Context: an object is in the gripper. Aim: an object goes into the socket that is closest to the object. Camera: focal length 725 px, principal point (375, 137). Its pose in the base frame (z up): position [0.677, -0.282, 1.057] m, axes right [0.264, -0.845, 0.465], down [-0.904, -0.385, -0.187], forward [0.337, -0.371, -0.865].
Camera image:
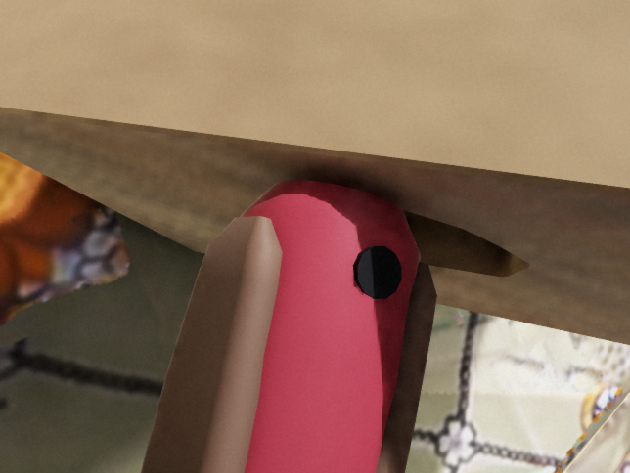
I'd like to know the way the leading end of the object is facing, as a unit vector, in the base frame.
[1.00, 0.06, -0.02]
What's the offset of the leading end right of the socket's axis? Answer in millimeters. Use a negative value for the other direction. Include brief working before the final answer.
Leading end at (339, 196), socket at (413, 240)
Gap along the axis ≈ 1.2 mm
Pushed straight in, it lands at (342, 187)
Its miss has a component of 81.7 px left
Scale that way ≈ 6.91 px/mm
Offset = 81.7 / 6.91 = 11.8 mm
Final answer: -11.8
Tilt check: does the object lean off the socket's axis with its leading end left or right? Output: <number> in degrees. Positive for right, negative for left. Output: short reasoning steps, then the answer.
Leading end at (339, 196)
30 mm back along its center line: (285, 435)
If it were straight, that would be at (268, 431)
The difference has a component of 17.1 px right
At about 8.42 px/mm, that's 17.1 / 8.42 = 2.0 mm
Its tail end leans asin(2.0 / 30) = 4° that way, so its leading end points left
Final answer: -4
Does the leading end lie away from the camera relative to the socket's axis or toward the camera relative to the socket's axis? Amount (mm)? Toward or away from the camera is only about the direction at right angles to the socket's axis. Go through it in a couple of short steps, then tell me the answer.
Leading end at (339, 196), socket at (413, 240)
Gap along the axis ≈ 1.2 mm
Pushed straight in, it lands at (342, 187)
Its miss has a component of 31.0 px toward the camera
Scale that way ≈ 1.66 px/mm
Offset = 31.0 / 1.66 = 18.7 mm
Final answer: 18.7 mm toward
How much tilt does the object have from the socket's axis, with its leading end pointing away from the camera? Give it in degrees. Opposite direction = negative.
0
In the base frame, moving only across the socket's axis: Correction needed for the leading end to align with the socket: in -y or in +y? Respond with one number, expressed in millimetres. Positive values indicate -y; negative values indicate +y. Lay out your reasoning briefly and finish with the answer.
Move right ≈ 11.8 mm, along [0.00, -0.90, 0.43]
Move away from the camera ≈ 18.6 mm, along [0.00, -0.43, -0.90]
y: 11.8 × -0.9 + 18.6 × -0.43 = -18.6 mm
Final answer: 18.6
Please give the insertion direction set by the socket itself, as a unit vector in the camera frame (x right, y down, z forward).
[0.26, -0.90, 0.34]
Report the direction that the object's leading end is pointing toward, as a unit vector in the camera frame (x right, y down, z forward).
[0.20, -0.92, 0.33]
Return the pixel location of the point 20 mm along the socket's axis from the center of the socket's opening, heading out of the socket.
(379, 369)
